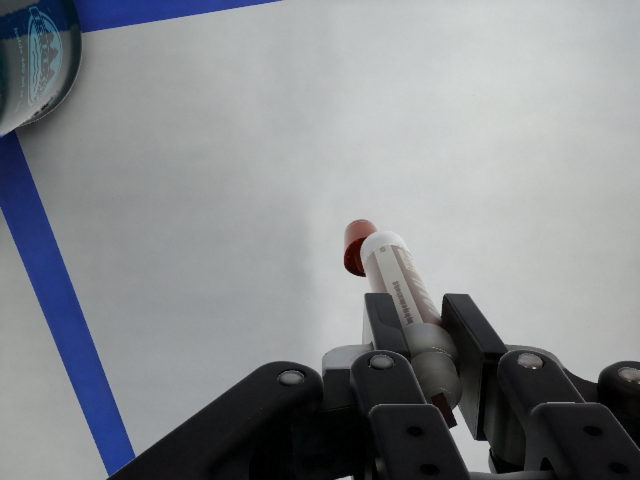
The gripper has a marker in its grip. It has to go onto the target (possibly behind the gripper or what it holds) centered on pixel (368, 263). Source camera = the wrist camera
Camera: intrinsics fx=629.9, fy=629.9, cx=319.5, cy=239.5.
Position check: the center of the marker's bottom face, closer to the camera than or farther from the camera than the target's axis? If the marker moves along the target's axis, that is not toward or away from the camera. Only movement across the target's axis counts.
Closer

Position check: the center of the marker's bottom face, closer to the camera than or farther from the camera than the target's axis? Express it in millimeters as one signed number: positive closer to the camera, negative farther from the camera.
+7.6
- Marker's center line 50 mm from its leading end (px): (403, 304)

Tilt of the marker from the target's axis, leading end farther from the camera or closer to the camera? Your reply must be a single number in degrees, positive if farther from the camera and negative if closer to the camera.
+7

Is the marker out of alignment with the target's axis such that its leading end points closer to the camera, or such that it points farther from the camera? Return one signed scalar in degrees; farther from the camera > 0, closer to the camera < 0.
+7

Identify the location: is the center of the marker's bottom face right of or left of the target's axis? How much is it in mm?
Right, 7.0 mm

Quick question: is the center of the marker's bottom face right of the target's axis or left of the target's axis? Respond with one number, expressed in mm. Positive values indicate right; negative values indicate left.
+7.0
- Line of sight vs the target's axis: 28°
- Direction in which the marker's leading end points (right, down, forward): [-0.03, -0.30, 0.95]
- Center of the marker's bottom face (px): (383, 252)
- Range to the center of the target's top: 25.3 cm
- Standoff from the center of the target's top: 8.5 mm
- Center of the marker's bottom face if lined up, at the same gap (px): (370, 273)
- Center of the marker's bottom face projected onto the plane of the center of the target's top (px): (380, 242)
